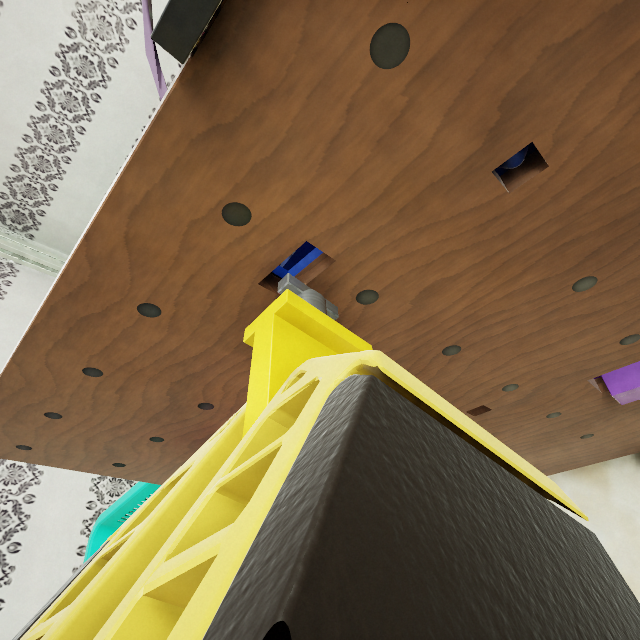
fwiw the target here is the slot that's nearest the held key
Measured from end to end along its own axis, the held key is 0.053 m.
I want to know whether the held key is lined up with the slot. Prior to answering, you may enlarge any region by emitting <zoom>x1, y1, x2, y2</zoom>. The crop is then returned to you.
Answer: <zoom>170, 190, 390, 410</zoom>
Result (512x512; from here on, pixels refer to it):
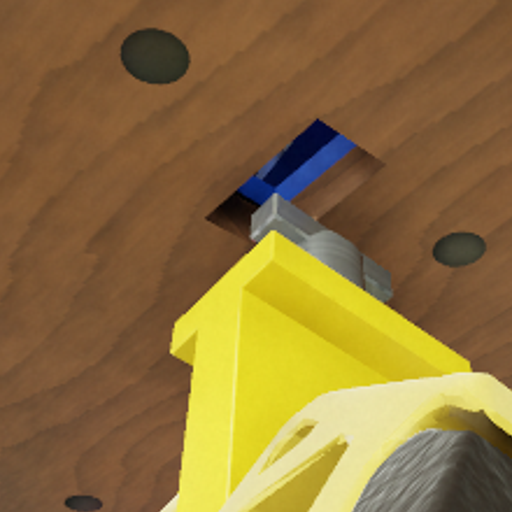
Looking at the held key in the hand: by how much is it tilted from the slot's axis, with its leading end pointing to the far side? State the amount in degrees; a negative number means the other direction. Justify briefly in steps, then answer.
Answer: Leading end at (322, 244)
10 mm back along its center line: (325, 308)
If it were straight, that would be at (326, 322)
The difference has a component of 12.2 px to the near side
At about 6.24 px/mm, that's 12.2 / 6.24 = 2.0 mm
Its back end leans asin(2.0 / 10) = 12° that way, so its leading end points to the far side
So: 12
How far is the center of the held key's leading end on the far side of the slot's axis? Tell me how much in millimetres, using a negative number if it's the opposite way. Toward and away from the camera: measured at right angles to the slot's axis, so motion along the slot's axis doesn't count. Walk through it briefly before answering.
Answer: Leading end at (322, 244), slot at (292, 191)
Gap along the axis ≈ 3.8 mm
Pushed straight in, it lands at (321, 217)
Its miss has a component of 26.8 px to the far side
Scale that way ≈ 6.66 px/mm
Offset = 26.8 / 6.66 = 4.0 mm
So: 4.0
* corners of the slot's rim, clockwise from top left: (205, 218), (318, 119), (384, 163), (271, 253)
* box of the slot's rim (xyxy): [205, 119, 384, 253]
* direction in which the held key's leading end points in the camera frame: [-0.04, -0.66, 0.75]
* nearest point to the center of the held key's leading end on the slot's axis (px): (293, 218)
